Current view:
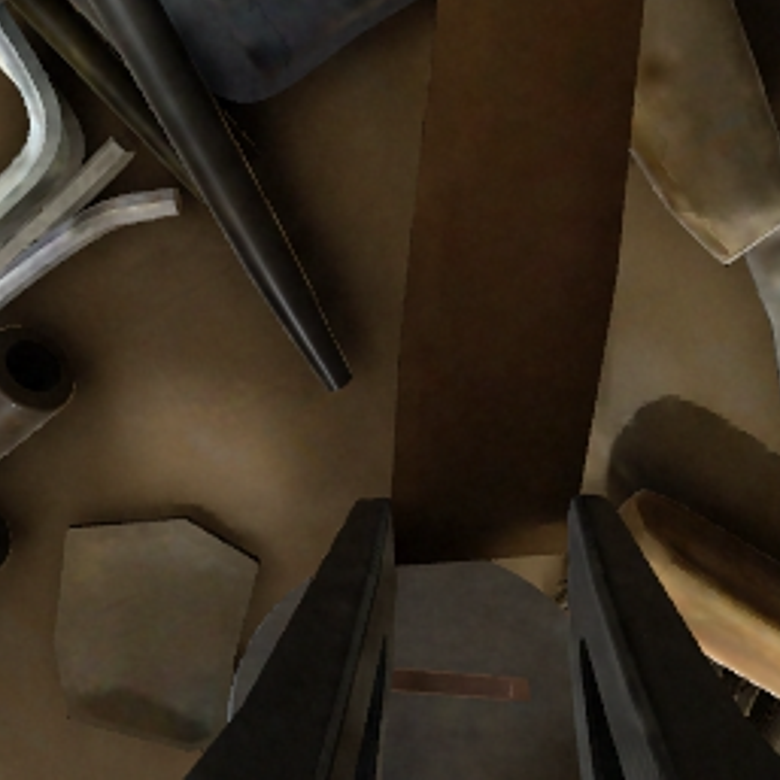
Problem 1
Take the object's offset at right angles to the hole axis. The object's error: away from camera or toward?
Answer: Toward the camera.
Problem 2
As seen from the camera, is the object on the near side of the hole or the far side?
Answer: near
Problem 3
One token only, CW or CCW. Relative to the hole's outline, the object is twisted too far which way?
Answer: CCW
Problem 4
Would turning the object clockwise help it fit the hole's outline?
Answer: Yes.
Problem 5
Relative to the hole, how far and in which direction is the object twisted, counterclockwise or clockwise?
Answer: It's twisted 6° counterclockwise.
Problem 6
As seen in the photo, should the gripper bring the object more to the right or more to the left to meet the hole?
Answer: It should bring it more to the left.
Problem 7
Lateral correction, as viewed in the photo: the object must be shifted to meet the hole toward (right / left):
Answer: Left
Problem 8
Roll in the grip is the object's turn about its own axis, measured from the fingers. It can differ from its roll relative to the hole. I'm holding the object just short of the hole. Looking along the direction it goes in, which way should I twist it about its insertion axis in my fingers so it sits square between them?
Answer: Clockwise
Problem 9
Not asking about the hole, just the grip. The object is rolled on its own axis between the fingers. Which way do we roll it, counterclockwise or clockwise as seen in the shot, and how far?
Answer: Clockwise, 6°
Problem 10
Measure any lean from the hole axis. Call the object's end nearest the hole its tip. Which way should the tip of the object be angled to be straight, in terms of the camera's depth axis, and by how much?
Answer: Toward the camera, 15°
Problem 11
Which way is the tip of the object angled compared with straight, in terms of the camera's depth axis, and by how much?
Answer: Away from the camera, 15°
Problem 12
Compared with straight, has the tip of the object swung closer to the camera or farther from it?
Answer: farther
